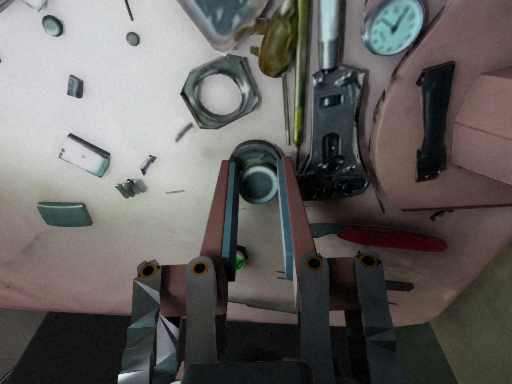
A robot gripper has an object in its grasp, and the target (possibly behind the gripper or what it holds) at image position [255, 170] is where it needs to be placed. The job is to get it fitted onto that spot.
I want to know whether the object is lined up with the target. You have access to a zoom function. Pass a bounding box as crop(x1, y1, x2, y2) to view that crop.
crop(200, 130, 300, 230)
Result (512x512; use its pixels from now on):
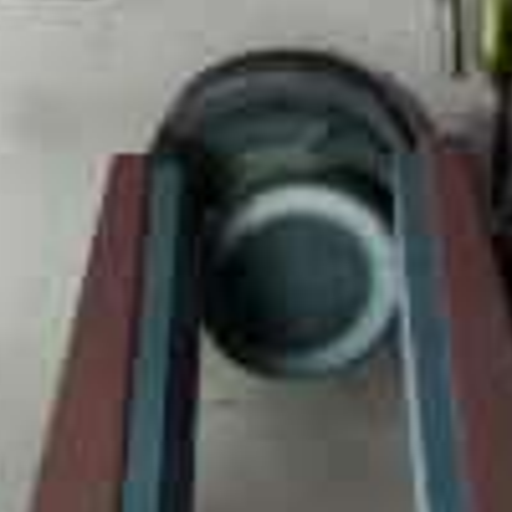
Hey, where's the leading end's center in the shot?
(299, 275)
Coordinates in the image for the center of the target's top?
(284, 205)
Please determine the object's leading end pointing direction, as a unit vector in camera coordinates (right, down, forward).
[0.02, -0.29, 0.96]
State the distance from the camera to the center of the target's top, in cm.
17.3 cm
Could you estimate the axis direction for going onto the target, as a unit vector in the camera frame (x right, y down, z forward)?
[0.01, -0.62, 0.78]
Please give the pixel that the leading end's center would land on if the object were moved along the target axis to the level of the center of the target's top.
(299, 240)
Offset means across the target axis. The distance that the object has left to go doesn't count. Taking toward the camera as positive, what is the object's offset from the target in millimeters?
-5 mm
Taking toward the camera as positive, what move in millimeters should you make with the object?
5 mm
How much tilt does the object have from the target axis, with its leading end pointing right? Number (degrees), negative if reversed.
1
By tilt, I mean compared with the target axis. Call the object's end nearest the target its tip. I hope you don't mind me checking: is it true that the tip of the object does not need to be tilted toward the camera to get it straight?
No
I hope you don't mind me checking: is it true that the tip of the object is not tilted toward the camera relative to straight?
Yes
